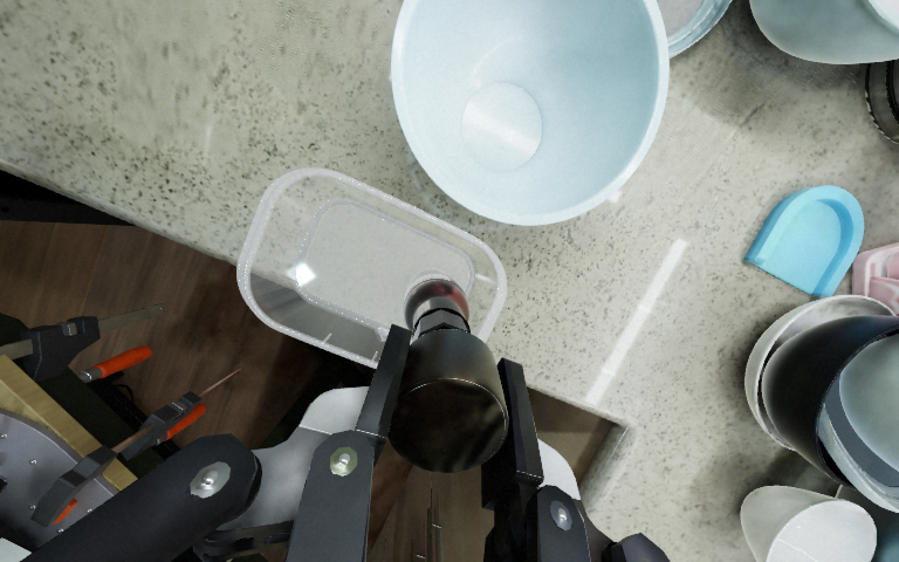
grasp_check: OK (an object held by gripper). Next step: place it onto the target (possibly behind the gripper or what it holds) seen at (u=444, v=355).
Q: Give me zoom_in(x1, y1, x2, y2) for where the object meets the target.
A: zoom_in(360, 250, 590, 480)
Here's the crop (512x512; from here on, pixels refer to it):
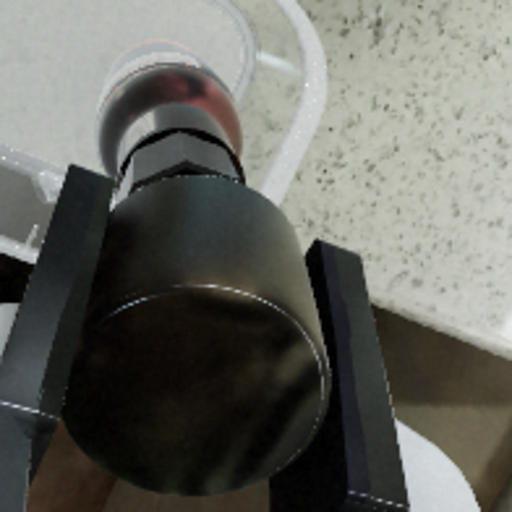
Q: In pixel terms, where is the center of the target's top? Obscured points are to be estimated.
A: (187, 233)
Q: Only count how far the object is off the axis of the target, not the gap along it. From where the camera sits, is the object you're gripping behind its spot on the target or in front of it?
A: In front
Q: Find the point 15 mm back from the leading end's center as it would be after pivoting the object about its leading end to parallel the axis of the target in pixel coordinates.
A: (204, 320)
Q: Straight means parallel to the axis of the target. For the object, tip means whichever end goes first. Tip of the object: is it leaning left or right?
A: Right.
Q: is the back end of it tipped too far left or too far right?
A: left
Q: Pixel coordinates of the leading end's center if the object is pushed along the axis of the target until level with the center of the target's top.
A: (186, 217)
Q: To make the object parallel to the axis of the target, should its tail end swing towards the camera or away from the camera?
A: Towards
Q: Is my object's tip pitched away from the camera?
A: No.
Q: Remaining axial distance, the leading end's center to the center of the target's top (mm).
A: 21.0 mm
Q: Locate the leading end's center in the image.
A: (195, 268)
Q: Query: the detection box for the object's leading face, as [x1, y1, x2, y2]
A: [88, 173, 302, 353]
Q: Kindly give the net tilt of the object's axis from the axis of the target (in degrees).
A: 12
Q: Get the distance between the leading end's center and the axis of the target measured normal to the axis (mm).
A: 3.1
